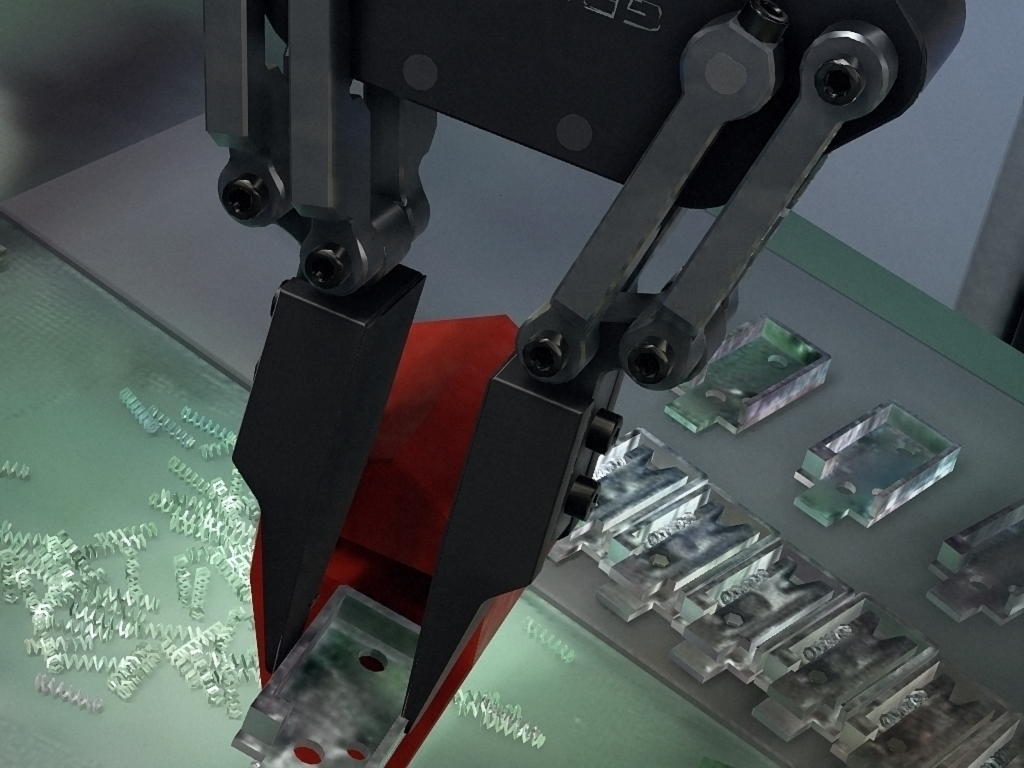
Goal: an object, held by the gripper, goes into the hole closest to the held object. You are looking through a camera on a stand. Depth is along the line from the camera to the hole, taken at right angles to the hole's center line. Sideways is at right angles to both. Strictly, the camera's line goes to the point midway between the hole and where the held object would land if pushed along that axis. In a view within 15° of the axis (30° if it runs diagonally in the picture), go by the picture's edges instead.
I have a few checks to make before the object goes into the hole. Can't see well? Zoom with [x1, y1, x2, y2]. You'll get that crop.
[140, 338, 570, 768]
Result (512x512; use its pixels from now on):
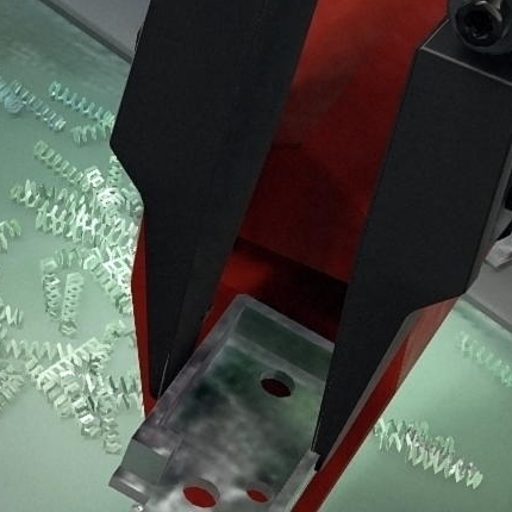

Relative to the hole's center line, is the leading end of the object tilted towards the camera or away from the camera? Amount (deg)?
Away, 0.5°

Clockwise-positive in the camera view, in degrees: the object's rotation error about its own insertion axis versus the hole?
8.5°

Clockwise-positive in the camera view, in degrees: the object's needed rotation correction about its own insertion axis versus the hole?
-8.5°

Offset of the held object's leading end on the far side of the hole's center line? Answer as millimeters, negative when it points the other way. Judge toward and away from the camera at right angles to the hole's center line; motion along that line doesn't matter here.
+2

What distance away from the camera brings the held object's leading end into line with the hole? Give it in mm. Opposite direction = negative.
-2

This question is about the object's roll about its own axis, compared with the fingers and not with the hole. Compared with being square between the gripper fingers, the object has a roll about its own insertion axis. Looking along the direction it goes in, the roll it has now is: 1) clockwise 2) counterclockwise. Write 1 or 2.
1

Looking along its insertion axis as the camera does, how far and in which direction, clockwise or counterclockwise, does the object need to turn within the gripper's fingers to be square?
It needs to turn 8.1° counterclockwise in the fingers.

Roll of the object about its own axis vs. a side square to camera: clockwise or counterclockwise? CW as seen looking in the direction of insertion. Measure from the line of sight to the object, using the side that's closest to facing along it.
Counterclockwise
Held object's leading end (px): (300, 347)
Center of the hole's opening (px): (272, 277)
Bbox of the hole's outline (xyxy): [191, 220, 354, 335]
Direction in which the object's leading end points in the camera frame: [0.37, -0.50, 0.78]
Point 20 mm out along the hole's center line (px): (199, 375)
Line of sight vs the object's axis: 44.0°

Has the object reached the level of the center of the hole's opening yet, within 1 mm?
No
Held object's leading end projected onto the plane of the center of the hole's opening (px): (316, 324)
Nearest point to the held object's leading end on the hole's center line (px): (255, 299)
